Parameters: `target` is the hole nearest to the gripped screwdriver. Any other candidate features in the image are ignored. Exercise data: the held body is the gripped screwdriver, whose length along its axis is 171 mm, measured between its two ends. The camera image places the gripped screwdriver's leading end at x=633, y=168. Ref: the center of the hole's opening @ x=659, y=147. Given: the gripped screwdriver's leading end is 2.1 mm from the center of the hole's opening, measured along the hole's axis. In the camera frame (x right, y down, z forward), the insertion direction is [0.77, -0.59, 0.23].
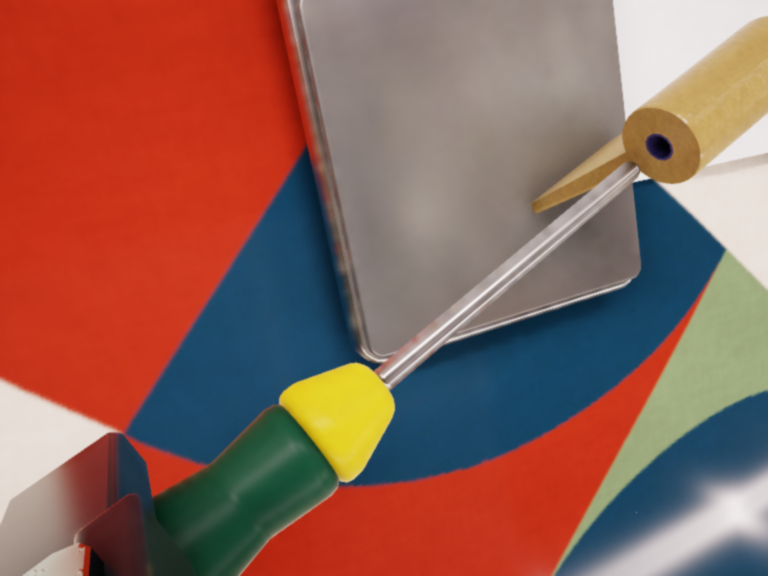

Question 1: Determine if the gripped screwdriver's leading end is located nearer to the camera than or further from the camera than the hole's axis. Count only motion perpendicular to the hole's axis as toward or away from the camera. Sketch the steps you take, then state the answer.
Leading end at x=633, y=168, hole at x=659, y=147
Gap along the axis ≈ 2.1 mm
Pushed straight in, it lands at x=639, y=163
Its miss has a component of 25.3 px further from the camera
Scale that way ≈ 3.45 px/mm
Offset = 25.3 / 3.45 = 7.3 mm
So: further
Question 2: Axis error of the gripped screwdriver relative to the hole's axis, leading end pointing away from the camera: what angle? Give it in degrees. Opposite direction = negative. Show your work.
If it were straight, the gripped screwdriver would be seen about 50° from end-on
It's seen about 44° from end-on
Its back end leans 50 - 44 = 6° nearer to the camera, so its leading end points further from the camera
So: 6
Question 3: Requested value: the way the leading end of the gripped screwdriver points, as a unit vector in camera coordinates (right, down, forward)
[0.75, -0.57, 0.34]
